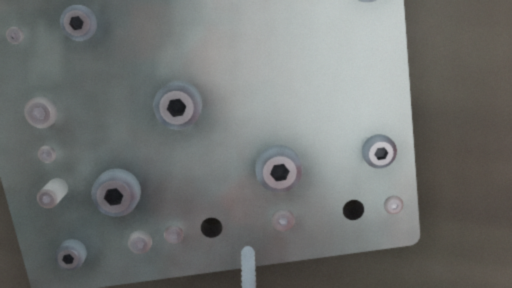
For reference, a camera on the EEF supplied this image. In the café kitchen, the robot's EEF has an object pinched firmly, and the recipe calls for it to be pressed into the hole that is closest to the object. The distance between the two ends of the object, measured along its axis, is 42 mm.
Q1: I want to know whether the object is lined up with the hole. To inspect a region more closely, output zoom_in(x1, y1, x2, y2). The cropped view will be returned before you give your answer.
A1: zoom_in(190, 148, 330, 288)
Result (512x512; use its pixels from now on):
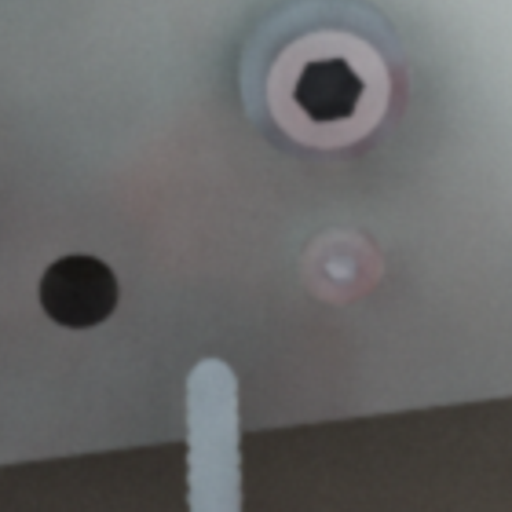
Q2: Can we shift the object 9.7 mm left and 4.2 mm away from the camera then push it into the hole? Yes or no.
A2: No. Swing the object's rear end 11.4 degrees towards the camera, pivoting on its leading end. Then make that move, and push it straight in.
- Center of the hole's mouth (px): [78, 291]
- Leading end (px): [211, 375]
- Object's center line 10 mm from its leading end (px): [214, 475]
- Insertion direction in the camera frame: [-0.03, -0.25, 0.97]
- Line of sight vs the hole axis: 23.4 degrees
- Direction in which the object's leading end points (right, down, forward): [-0.03, -0.44, 0.90]
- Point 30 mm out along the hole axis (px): [56, 482]
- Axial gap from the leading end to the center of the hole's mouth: 22.9 mm
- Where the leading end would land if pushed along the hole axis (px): [206, 245]
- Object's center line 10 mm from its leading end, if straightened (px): [214, 447]
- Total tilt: 11.4 degrees
